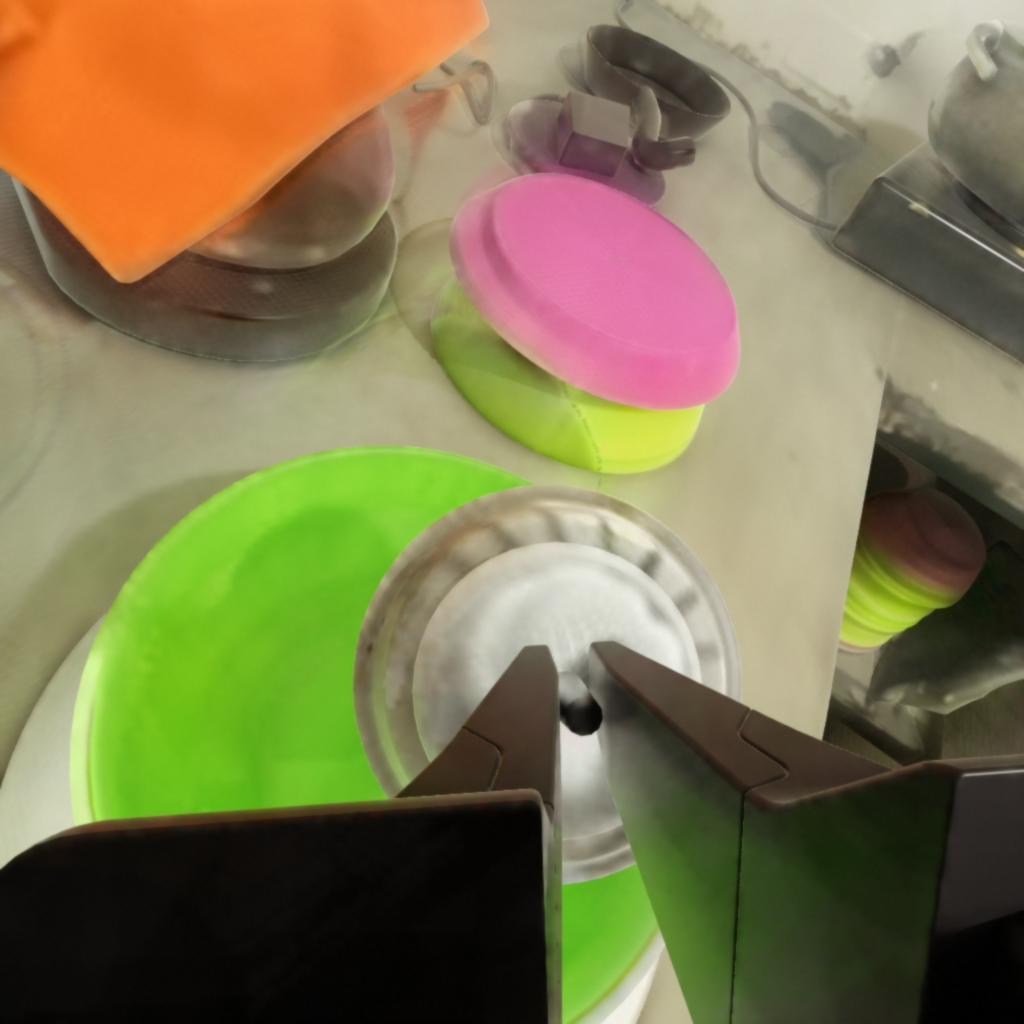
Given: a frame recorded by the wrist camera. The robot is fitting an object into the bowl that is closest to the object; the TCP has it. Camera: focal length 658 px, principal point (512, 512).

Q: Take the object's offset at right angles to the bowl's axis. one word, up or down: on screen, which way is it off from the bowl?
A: down

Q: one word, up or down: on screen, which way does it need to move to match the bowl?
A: up

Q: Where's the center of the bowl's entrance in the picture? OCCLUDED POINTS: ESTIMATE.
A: (436, 687)

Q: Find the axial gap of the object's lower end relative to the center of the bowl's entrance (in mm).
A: 38.1

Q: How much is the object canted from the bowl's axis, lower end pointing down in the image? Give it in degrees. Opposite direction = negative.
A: -29

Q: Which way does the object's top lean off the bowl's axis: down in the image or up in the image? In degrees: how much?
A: 29° down

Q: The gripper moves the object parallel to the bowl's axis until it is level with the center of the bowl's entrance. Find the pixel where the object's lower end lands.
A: (491, 730)

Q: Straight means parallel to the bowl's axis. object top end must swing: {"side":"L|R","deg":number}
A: {"side":"R","deg":15}

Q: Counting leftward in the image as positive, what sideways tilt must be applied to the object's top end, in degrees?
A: -15°

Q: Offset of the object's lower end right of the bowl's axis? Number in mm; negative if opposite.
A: 15.0

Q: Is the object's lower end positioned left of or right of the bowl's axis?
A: Right

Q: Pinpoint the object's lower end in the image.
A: (549, 676)

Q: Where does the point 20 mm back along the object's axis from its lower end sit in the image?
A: (561, 690)

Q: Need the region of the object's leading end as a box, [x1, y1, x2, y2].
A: [354, 485, 739, 881]
